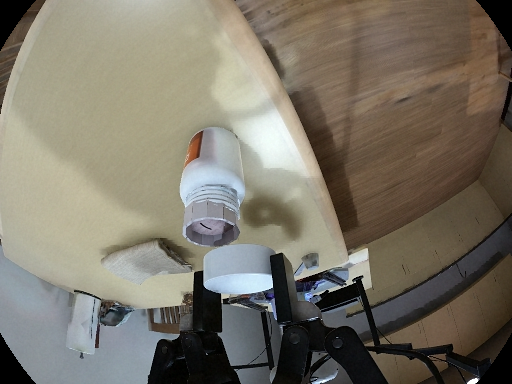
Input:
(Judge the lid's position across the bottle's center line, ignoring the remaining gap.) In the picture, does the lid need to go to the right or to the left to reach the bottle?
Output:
It needs to go to the left.
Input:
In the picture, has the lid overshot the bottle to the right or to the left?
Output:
It has overshot to the right.
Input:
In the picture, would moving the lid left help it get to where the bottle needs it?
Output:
Yes
